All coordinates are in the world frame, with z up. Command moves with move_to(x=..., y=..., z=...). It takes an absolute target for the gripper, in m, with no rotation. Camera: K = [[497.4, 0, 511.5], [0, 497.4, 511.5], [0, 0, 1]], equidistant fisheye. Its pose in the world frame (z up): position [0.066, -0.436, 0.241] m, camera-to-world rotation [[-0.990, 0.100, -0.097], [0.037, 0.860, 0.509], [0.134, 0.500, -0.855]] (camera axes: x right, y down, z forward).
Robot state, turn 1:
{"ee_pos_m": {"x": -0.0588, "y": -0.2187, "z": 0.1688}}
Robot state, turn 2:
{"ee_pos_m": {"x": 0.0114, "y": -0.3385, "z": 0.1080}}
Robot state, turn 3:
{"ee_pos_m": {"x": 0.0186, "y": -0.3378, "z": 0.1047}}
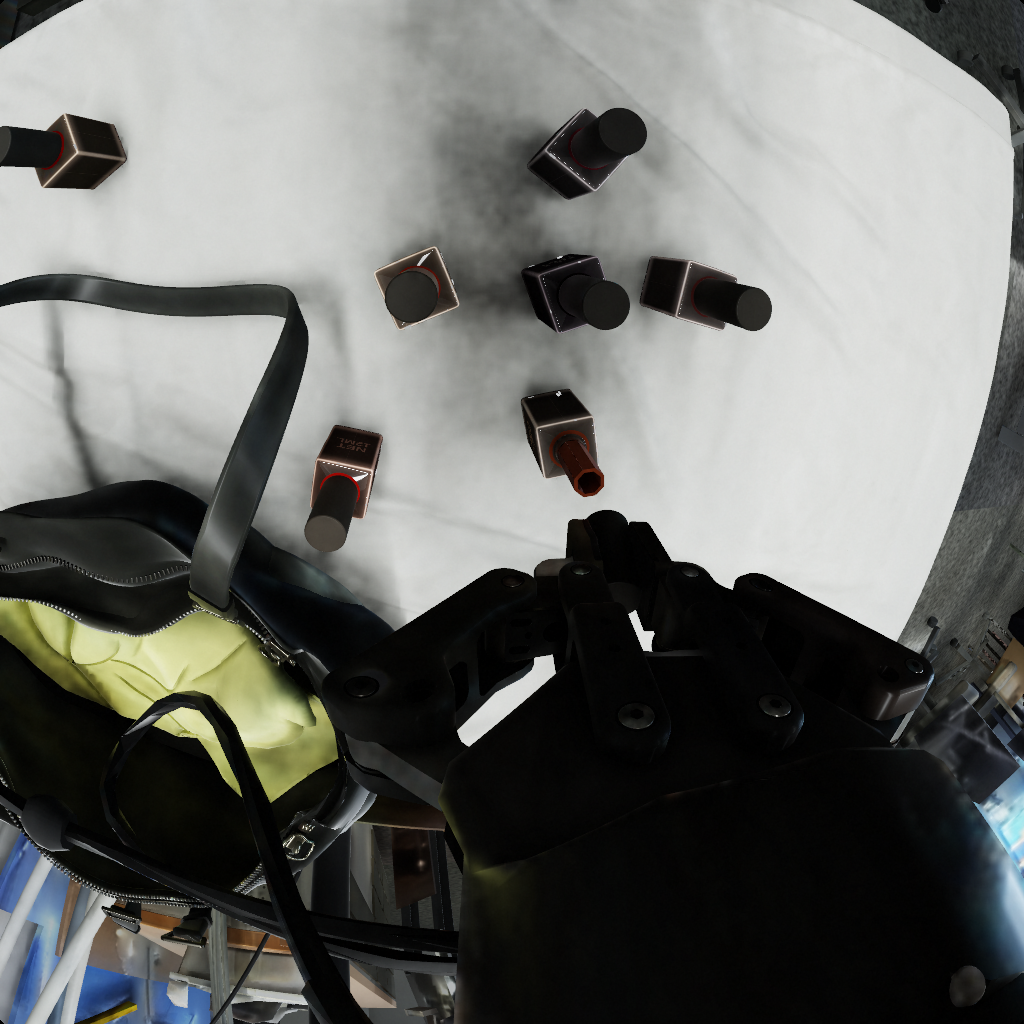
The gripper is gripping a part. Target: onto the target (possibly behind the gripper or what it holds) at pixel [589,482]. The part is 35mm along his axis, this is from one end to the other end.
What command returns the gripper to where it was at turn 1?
move_to(x=-0.0588, y=-0.2187, z=0.1688)
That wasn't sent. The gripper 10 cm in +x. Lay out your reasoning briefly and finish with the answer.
Now at {"x": 0.0186, "y": -0.3378, "z": 0.1047}
Move by {"x": 0.1000, "y": 0.0000, "z": 0.0000}
x: 0.0186 + 0.1000 = 0.1186
y: -0.3378 + 0.0000 = -0.3378
z: 0.1047 + 0.0000 = 0.1047
Final answer: move_to(x=0.1186, y=-0.3378, z=0.1047)
